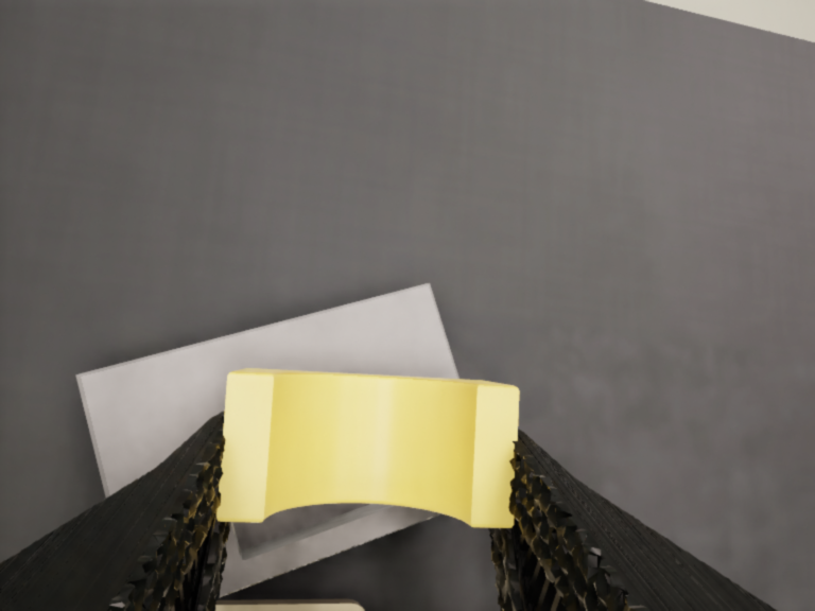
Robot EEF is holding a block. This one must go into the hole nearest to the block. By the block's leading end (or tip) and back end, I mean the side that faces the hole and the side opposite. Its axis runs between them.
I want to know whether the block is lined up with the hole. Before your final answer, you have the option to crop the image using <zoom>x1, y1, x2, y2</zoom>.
<zoom>130, 121, 620, 611</zoom>
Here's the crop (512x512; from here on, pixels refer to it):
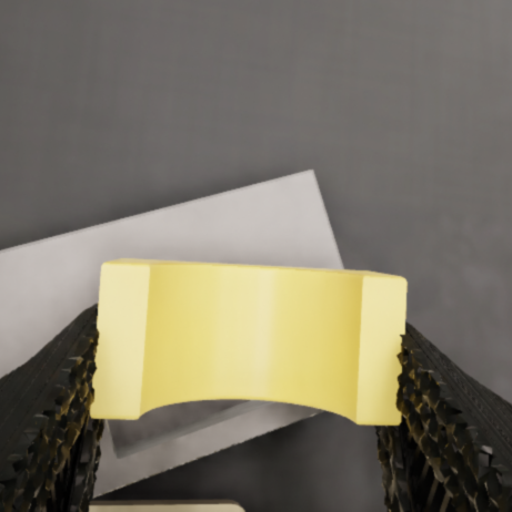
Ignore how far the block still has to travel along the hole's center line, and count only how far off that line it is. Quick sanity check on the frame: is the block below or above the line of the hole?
Above
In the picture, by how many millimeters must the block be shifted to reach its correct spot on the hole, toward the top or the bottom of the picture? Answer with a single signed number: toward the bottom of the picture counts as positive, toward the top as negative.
+8.6 mm
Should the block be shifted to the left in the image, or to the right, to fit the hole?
It should be shifted to the left.
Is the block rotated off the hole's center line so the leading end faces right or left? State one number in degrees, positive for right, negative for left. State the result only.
+7
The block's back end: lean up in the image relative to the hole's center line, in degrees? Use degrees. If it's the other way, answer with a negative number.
-7
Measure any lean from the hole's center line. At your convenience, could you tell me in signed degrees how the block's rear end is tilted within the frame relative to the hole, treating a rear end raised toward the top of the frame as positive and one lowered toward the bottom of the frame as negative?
-7°
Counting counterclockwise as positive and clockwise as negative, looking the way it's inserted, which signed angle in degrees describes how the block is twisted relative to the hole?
-19°
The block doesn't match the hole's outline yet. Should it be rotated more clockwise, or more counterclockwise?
It should be rotated more counterclockwise.
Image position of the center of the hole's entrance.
[215, 362]
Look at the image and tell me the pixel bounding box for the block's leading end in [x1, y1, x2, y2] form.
[108, 257, 371, 395]
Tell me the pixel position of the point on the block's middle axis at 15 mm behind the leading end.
[249, 336]
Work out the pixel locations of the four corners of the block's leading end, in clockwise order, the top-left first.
[118, 257], [371, 270], [365, 395], [108, 388]
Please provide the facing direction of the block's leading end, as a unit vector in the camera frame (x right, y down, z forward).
[-0.13, 0.07, 0.99]
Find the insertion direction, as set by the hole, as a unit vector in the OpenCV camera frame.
[-0.25, 0.19, 0.95]
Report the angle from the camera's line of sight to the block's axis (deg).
8
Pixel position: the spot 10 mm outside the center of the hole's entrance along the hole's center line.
[221, 363]
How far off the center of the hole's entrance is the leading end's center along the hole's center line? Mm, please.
Unclear from nearly end-on: probably 21 to 40 mm. A side view would help.
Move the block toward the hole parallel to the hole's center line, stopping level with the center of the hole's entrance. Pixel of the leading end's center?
[226, 327]
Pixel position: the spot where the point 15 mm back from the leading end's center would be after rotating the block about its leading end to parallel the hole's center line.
[257, 327]
